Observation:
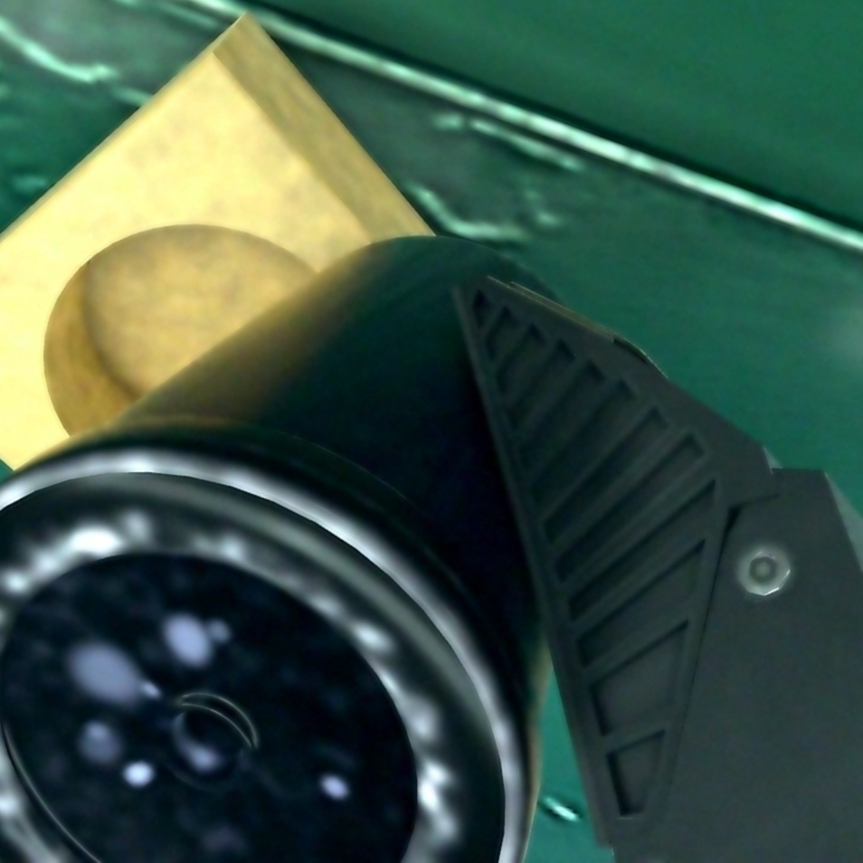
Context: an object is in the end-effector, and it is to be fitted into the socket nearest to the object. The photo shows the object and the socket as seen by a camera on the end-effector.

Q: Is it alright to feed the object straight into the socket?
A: No. Swing the object's back end 15° to the right and 5° away from the viewer, pivoting on its leading end. Move the object 42 mm to the left and 13 mm away from the viewer. Then guide it straight in.
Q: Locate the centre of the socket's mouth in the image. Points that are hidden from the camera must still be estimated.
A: (207, 379)
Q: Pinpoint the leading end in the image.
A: (432, 405)
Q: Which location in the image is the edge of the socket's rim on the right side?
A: (367, 406)
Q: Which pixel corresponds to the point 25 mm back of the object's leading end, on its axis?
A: (395, 459)
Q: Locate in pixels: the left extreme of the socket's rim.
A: (43, 351)
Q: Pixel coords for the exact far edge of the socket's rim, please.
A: (192, 511)
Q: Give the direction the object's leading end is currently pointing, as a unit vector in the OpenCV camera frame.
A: [0.25, -0.34, 0.91]
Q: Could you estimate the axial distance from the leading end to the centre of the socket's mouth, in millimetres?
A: 18 mm
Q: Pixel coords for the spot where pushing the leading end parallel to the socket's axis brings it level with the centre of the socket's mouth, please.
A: (430, 358)
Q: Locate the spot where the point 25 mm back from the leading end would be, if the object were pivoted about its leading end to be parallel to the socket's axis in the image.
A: (434, 482)
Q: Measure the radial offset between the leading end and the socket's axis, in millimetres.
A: 44 mm
